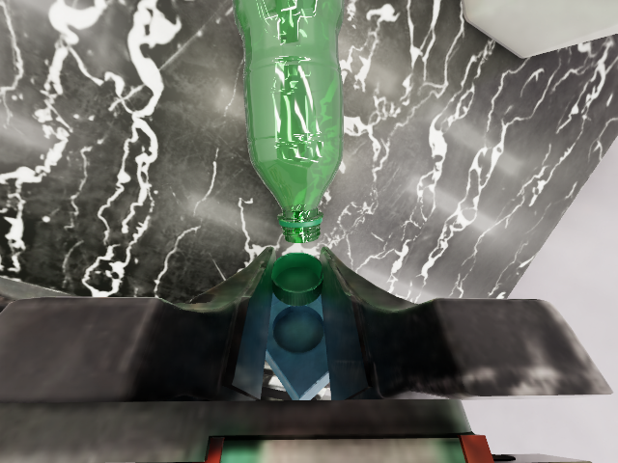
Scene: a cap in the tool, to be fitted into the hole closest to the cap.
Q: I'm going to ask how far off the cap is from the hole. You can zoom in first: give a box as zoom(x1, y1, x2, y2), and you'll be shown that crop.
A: zoom(240, 230, 370, 360)
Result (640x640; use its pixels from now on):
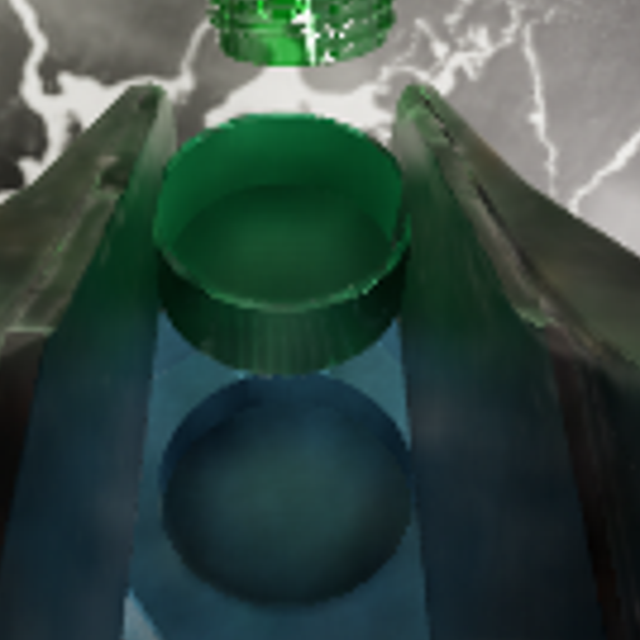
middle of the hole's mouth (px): [287, 479]
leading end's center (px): [282, 275]
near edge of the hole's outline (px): [287, 607]
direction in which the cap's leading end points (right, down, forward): [-0.04, 0.78, 0.63]
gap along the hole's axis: 35.0 mm
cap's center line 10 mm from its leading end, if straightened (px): [282, 217]
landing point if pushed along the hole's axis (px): [283, 444]
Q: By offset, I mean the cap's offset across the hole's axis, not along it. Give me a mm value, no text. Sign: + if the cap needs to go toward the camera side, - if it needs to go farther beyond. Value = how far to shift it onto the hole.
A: 5.2
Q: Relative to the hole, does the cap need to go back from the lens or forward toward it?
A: Forward toward the lens, 5.2 mm.
